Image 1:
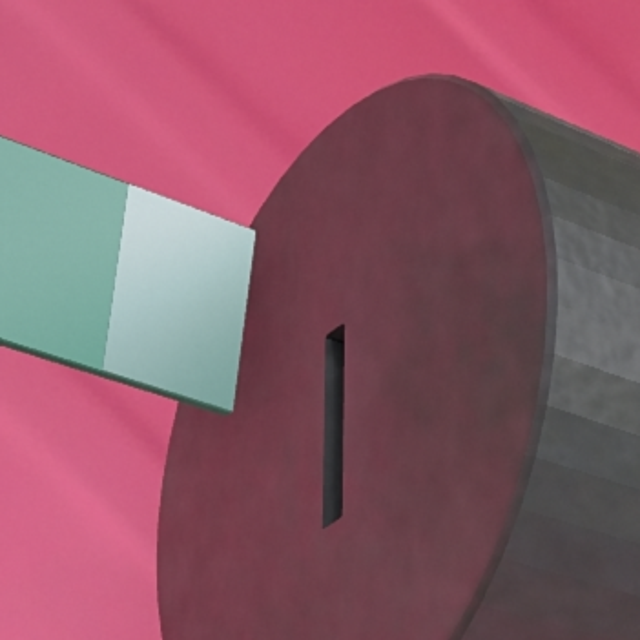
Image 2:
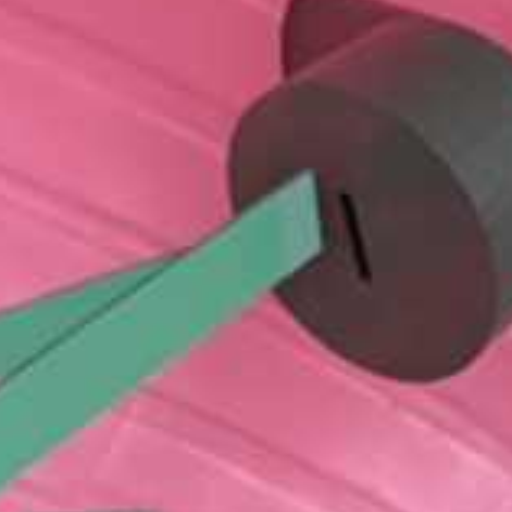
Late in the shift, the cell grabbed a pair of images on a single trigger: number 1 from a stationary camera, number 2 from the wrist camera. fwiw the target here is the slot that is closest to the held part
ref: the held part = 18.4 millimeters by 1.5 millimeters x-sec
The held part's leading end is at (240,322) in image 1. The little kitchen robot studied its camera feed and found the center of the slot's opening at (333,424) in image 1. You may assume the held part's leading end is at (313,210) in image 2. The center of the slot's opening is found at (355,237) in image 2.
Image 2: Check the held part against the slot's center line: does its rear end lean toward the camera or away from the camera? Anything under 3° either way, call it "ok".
ok

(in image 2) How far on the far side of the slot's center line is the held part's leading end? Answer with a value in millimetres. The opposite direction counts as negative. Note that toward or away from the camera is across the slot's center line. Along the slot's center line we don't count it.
-2.6

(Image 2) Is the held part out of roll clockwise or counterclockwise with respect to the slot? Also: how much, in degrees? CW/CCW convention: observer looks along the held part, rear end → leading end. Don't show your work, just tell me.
clockwise, 9°

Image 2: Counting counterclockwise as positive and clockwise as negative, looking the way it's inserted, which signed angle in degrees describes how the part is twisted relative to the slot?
-9°
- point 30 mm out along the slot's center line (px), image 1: (29,332)
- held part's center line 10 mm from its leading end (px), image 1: (142,288)
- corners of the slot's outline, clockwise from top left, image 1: (325,335), (344,321), (342,517), (322,529)
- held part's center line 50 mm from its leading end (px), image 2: (170,312)
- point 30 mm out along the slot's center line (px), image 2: (278,295)
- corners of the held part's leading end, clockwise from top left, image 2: (304,169), (311,171), (321,250), (315,248)
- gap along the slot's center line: 8.4 mm
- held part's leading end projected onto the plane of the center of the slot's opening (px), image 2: (334,195)
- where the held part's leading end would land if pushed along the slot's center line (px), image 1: (319,347)
